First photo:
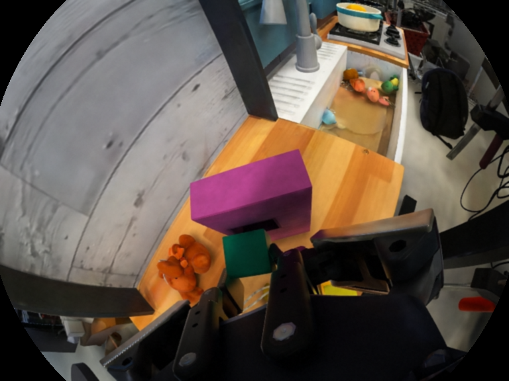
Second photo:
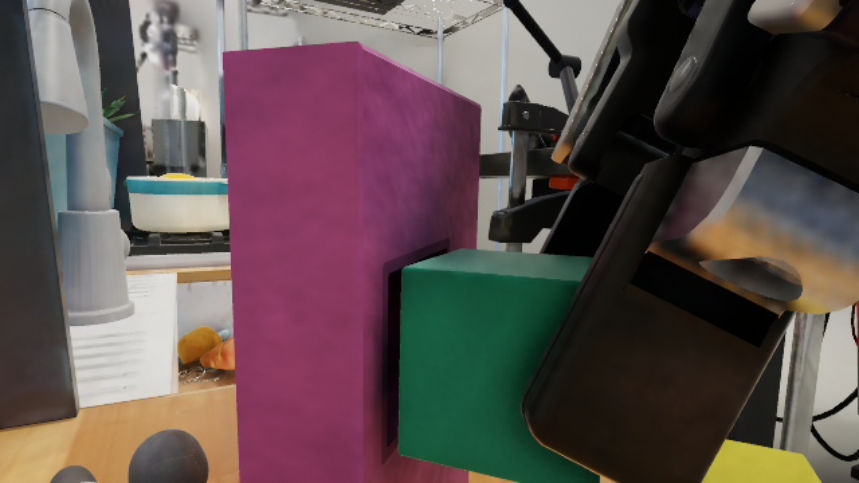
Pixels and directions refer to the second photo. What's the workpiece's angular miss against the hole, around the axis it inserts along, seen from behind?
3 degrees clockwise

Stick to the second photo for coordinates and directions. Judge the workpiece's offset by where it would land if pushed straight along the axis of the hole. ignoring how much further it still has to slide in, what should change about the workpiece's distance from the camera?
make it farther
